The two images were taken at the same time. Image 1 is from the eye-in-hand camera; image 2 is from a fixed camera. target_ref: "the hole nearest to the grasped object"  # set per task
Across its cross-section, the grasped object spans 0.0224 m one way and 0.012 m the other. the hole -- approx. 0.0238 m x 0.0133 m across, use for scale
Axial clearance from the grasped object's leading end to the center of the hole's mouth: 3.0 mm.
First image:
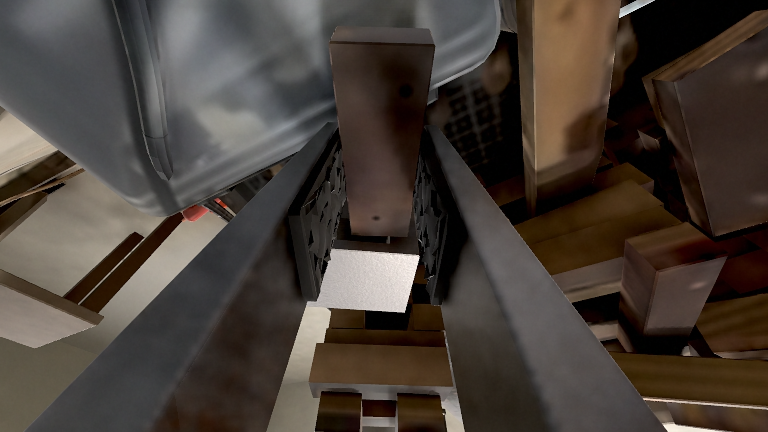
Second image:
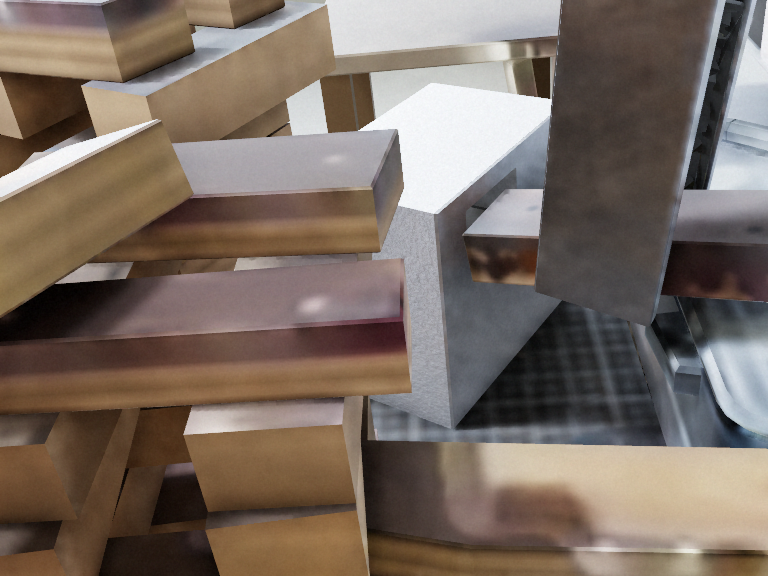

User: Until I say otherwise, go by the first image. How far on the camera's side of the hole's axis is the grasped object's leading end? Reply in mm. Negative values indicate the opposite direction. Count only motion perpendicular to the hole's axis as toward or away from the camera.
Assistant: -1
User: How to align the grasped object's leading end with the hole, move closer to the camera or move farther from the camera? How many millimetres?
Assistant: closer, 1 mm
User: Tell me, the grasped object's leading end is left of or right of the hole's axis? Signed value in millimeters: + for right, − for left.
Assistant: 7
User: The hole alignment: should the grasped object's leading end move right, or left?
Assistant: left
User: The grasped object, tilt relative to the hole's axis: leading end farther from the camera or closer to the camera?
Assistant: farther
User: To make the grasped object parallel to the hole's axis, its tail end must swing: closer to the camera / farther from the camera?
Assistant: farther
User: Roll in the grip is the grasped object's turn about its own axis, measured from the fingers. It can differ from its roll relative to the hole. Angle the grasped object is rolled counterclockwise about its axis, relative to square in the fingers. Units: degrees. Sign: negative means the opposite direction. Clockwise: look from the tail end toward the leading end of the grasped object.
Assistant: 0.0
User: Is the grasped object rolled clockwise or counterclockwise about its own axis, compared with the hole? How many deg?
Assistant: clockwise, 0.1 deg
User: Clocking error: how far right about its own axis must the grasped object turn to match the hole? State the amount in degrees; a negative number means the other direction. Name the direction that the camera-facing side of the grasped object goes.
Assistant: 0.1
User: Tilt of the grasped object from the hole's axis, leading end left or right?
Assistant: right
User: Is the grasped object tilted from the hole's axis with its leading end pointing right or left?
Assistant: right
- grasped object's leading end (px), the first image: [380, 224]
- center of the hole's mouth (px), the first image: [361, 230]
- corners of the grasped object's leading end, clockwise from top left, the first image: [354, 213], [406, 214], [407, 237], [351, 235]
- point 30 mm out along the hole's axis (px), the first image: [365, 165]
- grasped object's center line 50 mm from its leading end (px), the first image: [381, 107]
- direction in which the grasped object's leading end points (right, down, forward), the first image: [-0.02, 0.66, 0.75]
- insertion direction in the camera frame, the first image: [-0.09, 0.77, 0.63]
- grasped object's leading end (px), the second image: [488, 234]
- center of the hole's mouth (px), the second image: [492, 214]
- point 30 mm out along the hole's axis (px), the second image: [617, 241]
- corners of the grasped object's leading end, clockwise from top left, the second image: [504, 188], [513, 234], [472, 282], [461, 234]
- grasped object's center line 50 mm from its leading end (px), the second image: [722, 242]
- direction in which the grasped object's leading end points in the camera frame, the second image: [-0.83, -0.07, 0.55]
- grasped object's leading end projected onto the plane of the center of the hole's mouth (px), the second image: [477, 231]
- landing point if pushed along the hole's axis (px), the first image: [379, 230]
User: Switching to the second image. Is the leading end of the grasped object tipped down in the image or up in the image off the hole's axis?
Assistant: down
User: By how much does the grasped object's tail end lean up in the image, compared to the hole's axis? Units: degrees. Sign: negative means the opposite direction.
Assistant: 10.1
